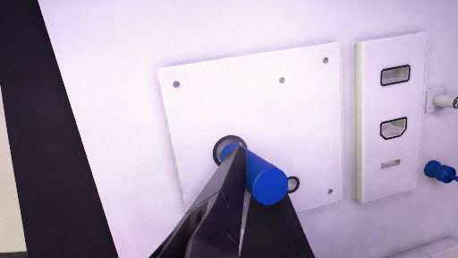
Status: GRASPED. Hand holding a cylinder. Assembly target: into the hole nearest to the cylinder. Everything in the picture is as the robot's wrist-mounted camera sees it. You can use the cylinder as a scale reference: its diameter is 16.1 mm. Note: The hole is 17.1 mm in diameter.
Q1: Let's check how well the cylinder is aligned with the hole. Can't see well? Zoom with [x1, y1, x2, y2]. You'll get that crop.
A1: [170, 120, 290, 240]
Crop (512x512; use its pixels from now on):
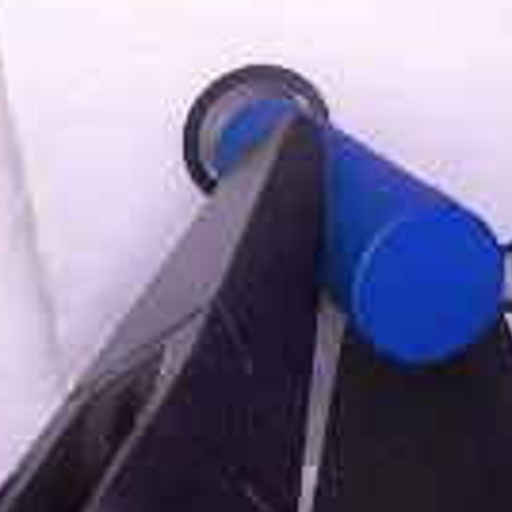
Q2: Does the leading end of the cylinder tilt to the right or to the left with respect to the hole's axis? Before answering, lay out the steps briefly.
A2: Leading end at (269, 154)
30 mm back along its center line: (354, 223)
If it were straight, that would be at (335, 245)
The difference has a component of 19.2 px to the right
At about 8.6 px/mm, that's 19.2 / 8.6 = 2.2 mm
Its rear end leans asin(2.2 / 30) = 4° that way, so its leading end points to the left
Answer: left
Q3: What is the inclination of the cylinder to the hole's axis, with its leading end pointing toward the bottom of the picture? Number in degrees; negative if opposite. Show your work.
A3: Leading end at (269, 154)
30 mm back along its center line: (354, 223)
If it were straight, that would be at (335, 245)
The difference has a component of 19.7 px toward the top of the picture
At about 8.29 px/mm, that's 19.7 / 8.29 = 2.4 mm
Its rear end leans asin(2.4 / 30) = 5° that way, so its leading end points toward the bottom of the picture
Answer: +5
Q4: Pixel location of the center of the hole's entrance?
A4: (258, 138)
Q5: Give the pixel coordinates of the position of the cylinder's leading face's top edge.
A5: (268, 96)
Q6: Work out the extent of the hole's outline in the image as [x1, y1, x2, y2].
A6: [199, 80, 315, 195]
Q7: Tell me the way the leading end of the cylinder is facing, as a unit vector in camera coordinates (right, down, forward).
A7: [-0.30, -0.16, 0.94]
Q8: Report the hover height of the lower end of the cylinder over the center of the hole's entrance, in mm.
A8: 6.0 mm
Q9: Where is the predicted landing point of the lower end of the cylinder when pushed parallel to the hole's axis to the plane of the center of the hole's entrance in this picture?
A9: (259, 139)
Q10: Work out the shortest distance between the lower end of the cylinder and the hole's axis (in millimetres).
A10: 0.2 mm
